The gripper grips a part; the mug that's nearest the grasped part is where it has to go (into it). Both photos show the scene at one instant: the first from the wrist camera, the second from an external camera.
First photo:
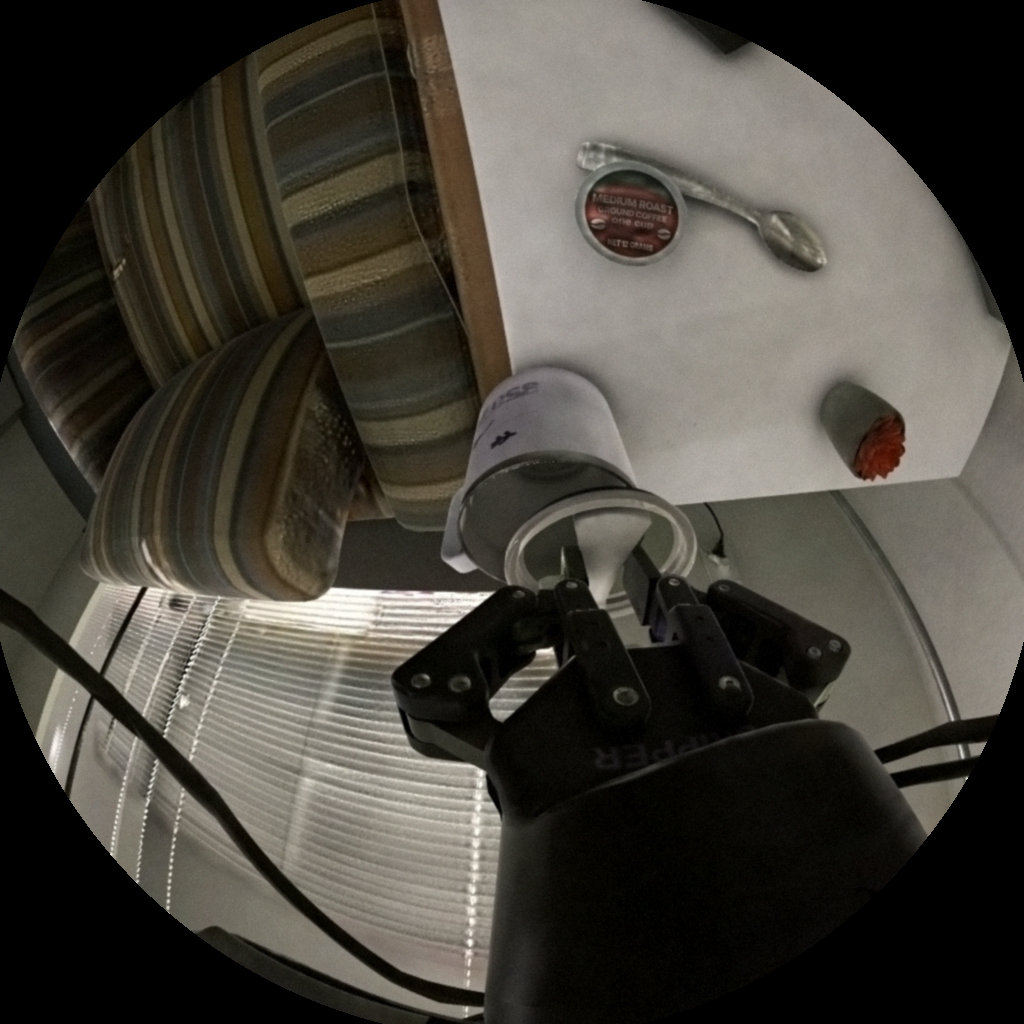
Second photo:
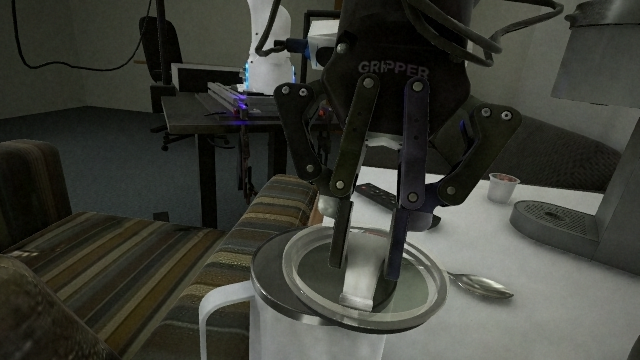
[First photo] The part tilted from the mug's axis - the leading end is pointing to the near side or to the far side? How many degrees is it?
far side, 1 degree

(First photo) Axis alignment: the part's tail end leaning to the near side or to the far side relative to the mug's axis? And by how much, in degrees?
near side, 1 degree

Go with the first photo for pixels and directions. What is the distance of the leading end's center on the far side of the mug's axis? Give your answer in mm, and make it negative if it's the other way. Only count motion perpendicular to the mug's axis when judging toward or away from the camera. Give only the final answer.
12.8

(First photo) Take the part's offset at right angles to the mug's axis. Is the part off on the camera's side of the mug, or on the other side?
the other side
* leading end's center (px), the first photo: [599, 553]
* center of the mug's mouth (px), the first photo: [552, 537]
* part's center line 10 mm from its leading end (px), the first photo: [602, 570]
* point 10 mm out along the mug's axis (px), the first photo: [553, 554]
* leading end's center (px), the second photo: [361, 275]
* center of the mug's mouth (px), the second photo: [324, 261]
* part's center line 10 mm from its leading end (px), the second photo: [364, 260]
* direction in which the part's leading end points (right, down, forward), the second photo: [-0.09, 0.93, 0.34]
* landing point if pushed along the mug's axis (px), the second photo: [361, 279]
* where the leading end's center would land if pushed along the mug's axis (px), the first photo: [599, 549]

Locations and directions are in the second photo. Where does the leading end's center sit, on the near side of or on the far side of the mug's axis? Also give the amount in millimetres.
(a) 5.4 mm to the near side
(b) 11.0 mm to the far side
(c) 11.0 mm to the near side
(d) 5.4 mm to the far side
c

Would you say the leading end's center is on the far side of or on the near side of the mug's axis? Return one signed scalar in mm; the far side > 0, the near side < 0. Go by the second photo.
-11.0
